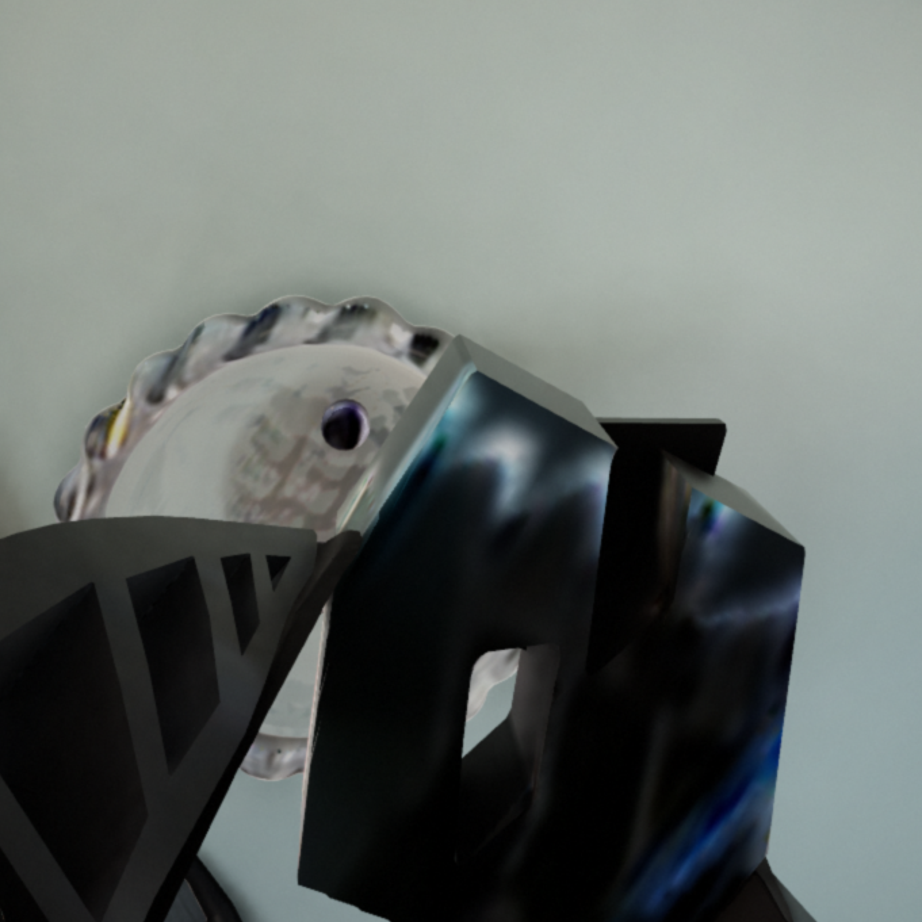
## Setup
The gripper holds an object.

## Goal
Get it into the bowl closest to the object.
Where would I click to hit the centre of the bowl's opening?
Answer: (311, 552)

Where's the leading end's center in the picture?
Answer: (534, 639)

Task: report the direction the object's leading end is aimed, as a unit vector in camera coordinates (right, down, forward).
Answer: [-0.10, -0.21, 0.97]

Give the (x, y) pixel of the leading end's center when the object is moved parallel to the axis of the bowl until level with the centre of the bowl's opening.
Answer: (464, 422)

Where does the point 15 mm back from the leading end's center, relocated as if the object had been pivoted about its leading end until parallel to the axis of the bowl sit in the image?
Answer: (556, 705)

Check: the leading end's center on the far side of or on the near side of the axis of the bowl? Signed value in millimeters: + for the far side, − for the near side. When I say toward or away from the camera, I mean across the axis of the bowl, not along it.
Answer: -23

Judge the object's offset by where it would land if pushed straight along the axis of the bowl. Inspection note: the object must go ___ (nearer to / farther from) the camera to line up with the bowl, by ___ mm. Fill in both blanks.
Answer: Farther from, 23 mm

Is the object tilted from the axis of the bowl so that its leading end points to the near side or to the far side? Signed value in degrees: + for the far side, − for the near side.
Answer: 1

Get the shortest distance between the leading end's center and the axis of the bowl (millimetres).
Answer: 36 mm
